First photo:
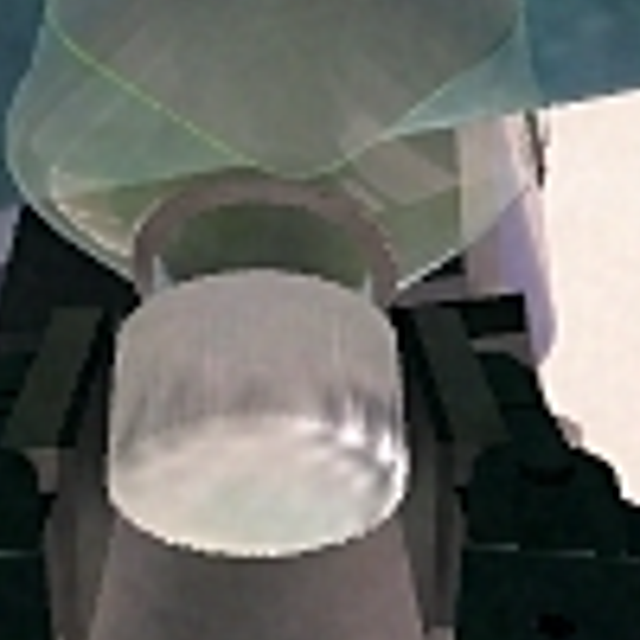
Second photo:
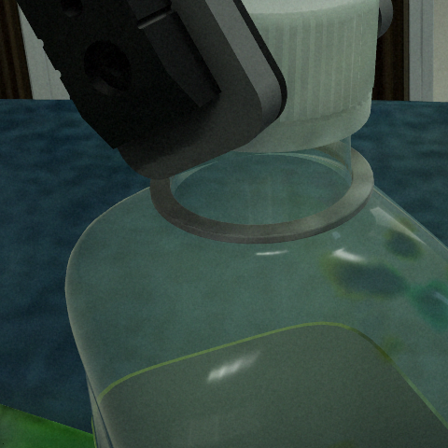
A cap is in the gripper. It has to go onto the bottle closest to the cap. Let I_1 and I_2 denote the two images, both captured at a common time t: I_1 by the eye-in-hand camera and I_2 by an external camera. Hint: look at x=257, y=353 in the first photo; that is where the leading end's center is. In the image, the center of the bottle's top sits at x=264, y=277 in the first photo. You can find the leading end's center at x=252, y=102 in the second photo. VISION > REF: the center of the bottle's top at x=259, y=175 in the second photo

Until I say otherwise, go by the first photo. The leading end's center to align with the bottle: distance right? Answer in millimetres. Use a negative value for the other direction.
0.1
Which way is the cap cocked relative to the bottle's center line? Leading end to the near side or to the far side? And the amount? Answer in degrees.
near side, 4°
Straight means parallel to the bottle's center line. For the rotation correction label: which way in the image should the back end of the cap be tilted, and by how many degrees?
Left, 3°
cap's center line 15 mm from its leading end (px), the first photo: x=257, y=472
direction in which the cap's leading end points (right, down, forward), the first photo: [-0.03, -0.77, 0.64]
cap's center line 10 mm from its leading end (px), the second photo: x=254, y=34
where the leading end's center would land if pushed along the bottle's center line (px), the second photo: x=257, y=175
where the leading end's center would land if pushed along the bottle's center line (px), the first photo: x=263, y=276
